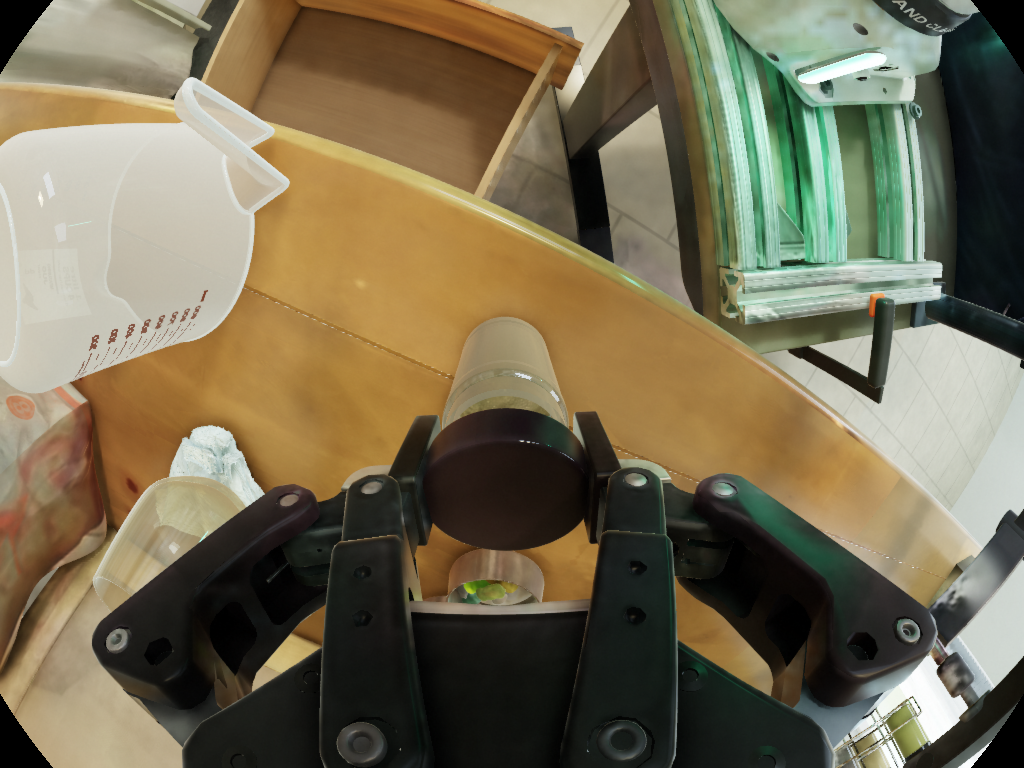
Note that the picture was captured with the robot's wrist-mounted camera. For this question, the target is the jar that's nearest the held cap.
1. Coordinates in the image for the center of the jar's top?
(505, 448)
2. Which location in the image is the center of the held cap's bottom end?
(506, 471)
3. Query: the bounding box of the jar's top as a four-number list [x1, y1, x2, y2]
[442, 390, 568, 497]
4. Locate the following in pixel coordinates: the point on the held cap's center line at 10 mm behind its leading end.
(506, 499)
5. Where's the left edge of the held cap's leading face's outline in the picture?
(426, 470)
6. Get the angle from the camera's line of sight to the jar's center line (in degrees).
31.0°
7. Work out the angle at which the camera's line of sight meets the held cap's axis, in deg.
45.7°
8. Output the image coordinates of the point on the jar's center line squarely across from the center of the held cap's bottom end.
(505, 471)
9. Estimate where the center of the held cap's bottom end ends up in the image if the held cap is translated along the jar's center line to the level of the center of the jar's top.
(506, 448)
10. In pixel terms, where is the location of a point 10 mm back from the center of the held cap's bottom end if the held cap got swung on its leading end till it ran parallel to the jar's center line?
(506, 493)
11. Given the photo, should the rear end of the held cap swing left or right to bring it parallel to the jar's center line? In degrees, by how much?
right, 0.7°
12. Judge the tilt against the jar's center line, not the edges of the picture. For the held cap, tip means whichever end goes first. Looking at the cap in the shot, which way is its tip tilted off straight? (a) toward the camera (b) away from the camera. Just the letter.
a
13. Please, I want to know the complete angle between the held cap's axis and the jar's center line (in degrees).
11.5°
